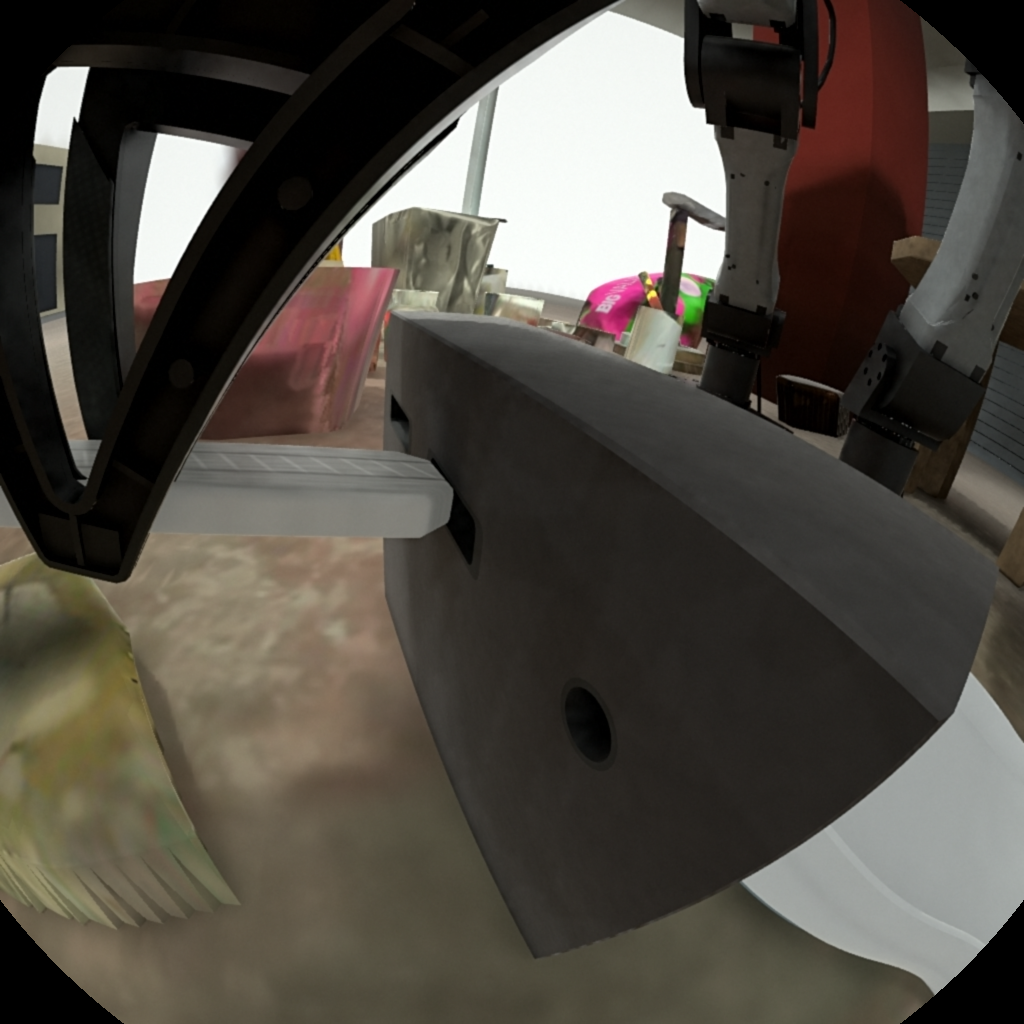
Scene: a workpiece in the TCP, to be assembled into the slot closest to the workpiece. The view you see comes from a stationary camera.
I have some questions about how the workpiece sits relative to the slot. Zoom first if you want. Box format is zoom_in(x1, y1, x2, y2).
zoom_in(150, 290, 550, 690)
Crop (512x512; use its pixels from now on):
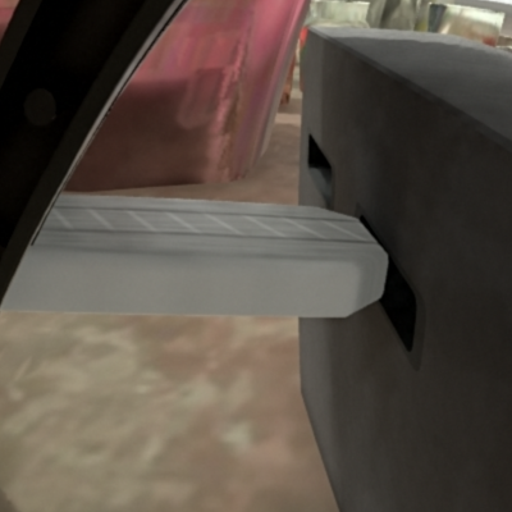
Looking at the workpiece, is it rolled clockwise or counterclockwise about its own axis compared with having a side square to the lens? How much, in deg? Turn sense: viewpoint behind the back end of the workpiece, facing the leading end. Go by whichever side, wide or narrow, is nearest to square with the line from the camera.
20° clockwise
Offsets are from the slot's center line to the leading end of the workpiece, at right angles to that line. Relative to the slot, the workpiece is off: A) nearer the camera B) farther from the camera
B
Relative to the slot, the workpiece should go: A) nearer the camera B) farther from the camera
A
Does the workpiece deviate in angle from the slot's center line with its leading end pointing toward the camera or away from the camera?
Away
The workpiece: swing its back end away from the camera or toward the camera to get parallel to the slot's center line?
Away
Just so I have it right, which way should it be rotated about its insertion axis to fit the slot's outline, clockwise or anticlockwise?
Clockwise
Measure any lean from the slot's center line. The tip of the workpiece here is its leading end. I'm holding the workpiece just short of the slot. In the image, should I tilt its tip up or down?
Up
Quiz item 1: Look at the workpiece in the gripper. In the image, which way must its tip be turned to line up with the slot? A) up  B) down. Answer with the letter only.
A
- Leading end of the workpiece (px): (371, 257)
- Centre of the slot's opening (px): (382, 276)
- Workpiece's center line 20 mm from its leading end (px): (202, 250)
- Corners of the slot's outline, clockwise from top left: (360, 210), (418, 299), (411, 358), (357, 260)
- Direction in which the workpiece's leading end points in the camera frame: [0.89, 0.03, 0.46]
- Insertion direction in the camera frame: [0.90, -0.09, 0.42]
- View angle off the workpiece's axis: 72°
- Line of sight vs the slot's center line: 73°
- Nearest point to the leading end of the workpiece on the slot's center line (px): (378, 277)
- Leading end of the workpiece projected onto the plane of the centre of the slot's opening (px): (376, 257)
